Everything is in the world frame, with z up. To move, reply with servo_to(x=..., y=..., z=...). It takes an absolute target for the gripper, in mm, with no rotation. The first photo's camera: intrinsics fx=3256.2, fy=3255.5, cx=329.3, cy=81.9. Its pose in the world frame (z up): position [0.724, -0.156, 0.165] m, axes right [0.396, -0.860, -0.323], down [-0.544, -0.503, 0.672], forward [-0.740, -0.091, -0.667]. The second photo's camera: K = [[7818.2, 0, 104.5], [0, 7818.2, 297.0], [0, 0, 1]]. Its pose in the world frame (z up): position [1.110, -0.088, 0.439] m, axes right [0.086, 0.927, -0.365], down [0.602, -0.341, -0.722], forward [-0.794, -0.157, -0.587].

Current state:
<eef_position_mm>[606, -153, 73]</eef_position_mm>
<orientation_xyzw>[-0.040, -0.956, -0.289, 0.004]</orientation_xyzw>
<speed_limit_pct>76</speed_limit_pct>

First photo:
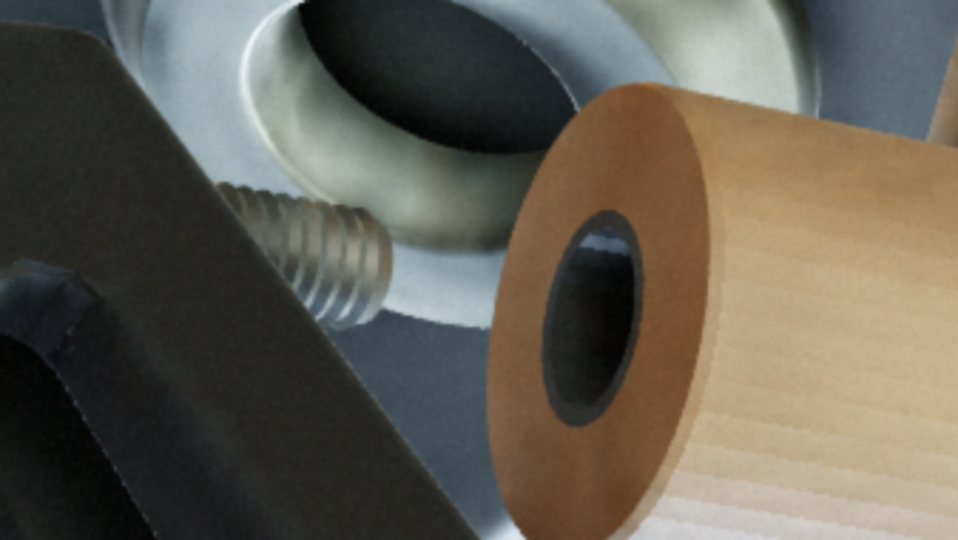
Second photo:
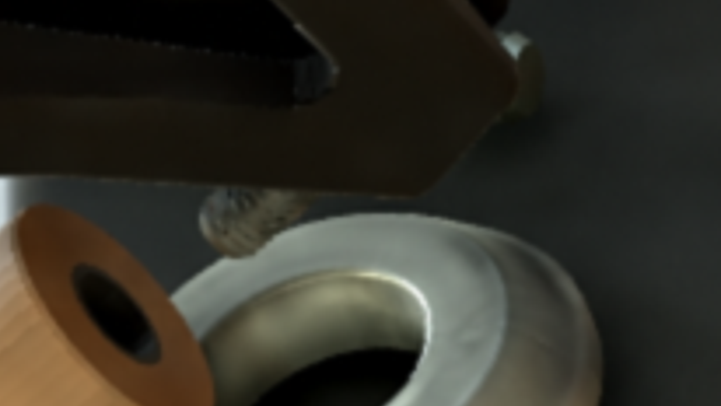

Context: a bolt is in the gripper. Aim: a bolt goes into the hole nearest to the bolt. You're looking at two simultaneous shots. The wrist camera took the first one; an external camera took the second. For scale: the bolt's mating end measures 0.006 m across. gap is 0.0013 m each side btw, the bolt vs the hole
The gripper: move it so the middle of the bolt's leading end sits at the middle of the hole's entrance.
servo_to(x=612, y=-162, z=74)

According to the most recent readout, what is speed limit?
76%
